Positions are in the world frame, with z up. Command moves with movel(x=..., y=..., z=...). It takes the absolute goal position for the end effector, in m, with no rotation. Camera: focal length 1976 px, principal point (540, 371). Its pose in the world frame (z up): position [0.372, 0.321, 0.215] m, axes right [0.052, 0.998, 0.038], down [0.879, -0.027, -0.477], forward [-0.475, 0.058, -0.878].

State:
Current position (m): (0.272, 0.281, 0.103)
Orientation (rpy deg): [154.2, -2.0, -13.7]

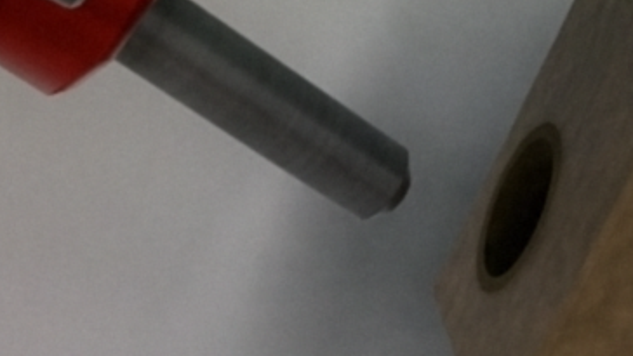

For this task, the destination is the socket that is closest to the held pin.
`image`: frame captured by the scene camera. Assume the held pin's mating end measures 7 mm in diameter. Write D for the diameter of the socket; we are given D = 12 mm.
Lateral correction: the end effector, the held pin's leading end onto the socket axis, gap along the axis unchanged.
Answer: movel(x=0.273, y=0.283, z=0.107)
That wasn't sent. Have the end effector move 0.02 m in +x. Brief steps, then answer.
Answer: Now at (0.272, 0.281, 0.103)
Move by (0.020, 0.000, 0.000)
x: 0.272 + 0.020 = 0.292
y: 0.281 + 0.000 = 0.281
z: 0.103 + 0.000 = 0.103
=> movel(x=0.292, y=0.281, z=0.103)
